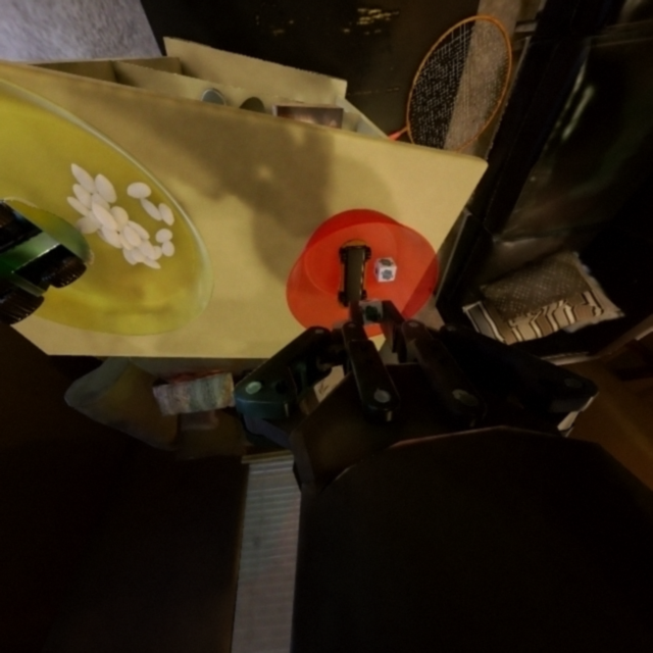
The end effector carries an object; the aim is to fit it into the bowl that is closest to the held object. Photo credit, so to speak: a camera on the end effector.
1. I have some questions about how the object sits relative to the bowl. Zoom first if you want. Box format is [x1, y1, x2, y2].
[180, 130, 460, 410]
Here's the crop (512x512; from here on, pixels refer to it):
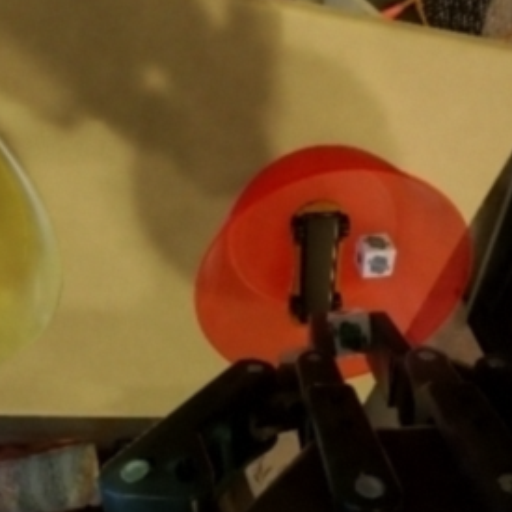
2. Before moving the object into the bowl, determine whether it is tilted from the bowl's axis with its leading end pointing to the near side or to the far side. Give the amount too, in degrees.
Far side, 36.0 degrees
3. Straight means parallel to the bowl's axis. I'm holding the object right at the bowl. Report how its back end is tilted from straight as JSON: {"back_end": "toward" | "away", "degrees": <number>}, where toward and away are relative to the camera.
{"back_end": "toward", "degrees": 36.0}
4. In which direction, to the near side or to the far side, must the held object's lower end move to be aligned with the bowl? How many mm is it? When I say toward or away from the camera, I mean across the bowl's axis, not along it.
Near side, 0.3 mm
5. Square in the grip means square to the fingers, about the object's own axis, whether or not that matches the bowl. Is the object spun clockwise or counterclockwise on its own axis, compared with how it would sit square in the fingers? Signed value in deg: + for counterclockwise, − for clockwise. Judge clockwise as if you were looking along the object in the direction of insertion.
9.3
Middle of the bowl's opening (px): (332, 301)
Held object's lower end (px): (342, 329)
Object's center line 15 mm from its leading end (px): (349, 335)
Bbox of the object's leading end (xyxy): [319, 306, 364, 351]
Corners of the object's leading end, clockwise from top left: (319, 313), (359, 306), (364, 344), (325, 351)
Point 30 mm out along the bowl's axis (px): (347, 352)
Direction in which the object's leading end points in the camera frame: [-0.01, -0.23, 0.97]
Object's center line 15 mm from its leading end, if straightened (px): (350, 356)
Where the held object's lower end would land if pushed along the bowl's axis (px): (333, 301)
